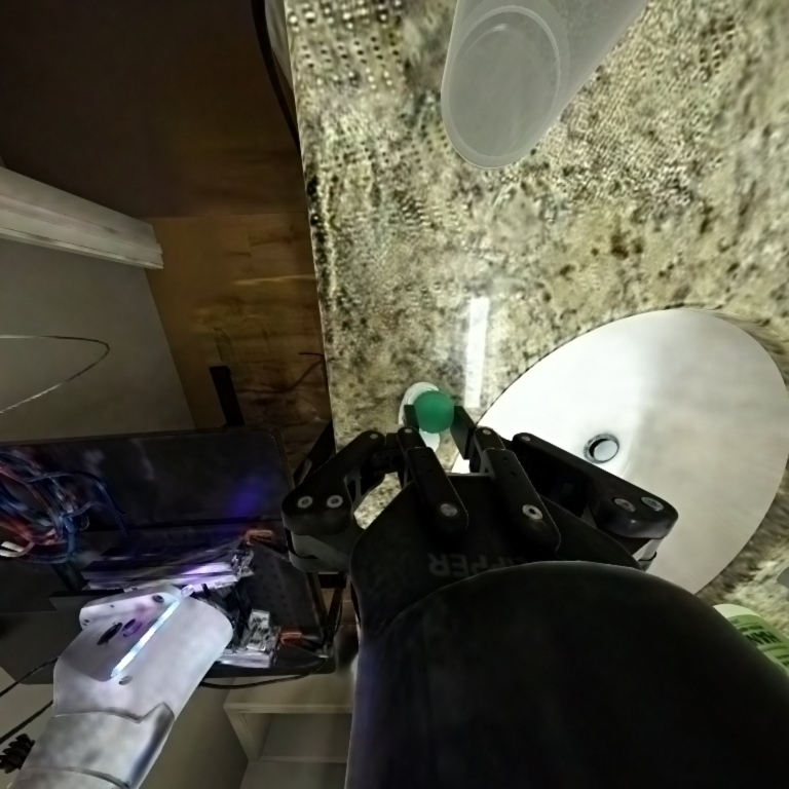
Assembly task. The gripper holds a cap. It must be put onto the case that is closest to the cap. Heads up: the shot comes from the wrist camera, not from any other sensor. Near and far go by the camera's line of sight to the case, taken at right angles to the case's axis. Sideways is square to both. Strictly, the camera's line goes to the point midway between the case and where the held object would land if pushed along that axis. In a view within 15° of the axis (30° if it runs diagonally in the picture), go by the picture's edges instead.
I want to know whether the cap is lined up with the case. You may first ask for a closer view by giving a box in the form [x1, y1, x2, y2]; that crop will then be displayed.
[390, 350, 500, 460]
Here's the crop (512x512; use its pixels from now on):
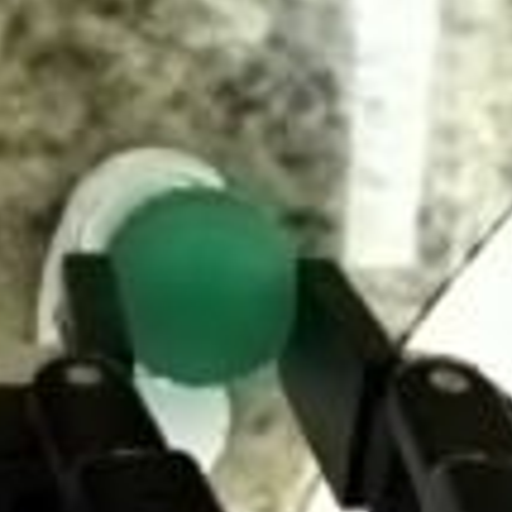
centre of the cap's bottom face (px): [195, 281]
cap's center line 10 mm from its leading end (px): [203, 299]
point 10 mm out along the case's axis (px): [162, 271]
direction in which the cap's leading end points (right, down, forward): [0.04, -0.21, 0.98]
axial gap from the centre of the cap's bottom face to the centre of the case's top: 5.8 mm
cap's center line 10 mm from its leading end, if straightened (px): [204, 306]
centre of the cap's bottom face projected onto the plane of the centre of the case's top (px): [190, 268]

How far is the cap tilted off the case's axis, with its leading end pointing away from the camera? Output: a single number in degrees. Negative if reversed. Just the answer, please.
6

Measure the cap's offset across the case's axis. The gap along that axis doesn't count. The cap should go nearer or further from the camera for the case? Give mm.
Nearer, 5.2 mm.

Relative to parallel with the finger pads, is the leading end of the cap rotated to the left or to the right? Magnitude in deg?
3 degrees right
